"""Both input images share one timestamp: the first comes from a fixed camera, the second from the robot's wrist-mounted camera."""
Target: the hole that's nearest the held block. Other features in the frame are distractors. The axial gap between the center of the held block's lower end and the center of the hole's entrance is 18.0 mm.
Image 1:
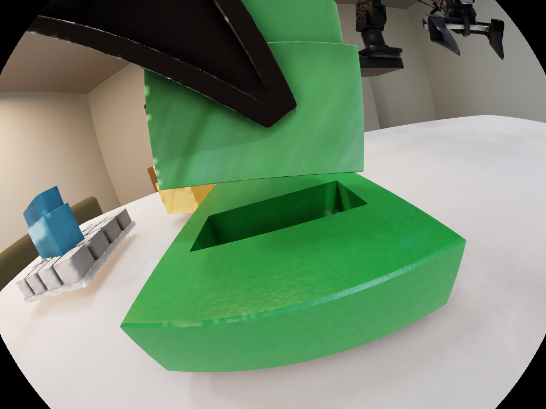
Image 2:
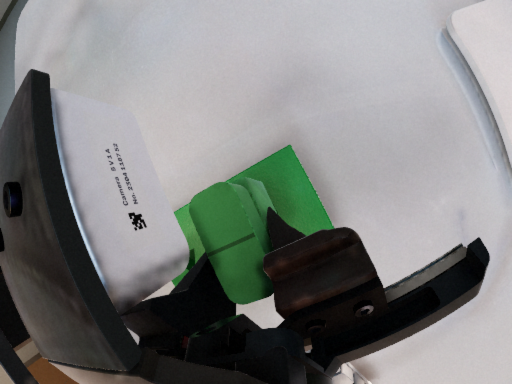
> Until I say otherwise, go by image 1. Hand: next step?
Swing the held block's tail end 11° to the left, pivoting on its leading end. Move the held block 3.3 mm further from the camera. Then guide it straight in.
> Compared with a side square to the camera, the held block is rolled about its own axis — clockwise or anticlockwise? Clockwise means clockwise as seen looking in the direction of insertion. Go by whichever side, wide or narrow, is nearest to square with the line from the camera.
Clockwise
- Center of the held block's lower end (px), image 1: (260, 168)
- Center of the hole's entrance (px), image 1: (273, 211)
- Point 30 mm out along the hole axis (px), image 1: (251, 135)
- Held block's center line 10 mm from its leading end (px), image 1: (257, 139)
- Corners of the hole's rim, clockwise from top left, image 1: (208, 215), (336, 180), (368, 203), (189, 252)
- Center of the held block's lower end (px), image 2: (261, 230)
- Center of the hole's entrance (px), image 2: (262, 225)
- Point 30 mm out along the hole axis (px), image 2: (253, 238)
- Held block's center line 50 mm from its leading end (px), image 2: (235, 243)
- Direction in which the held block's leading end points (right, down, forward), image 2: [0.28, 0.04, 0.96]
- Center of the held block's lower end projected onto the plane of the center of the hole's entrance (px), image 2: (265, 224)
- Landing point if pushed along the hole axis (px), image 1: (274, 214)
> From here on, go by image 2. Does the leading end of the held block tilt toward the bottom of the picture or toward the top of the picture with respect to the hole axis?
Down
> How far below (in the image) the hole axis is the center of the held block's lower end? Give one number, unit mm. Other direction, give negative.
-1.5
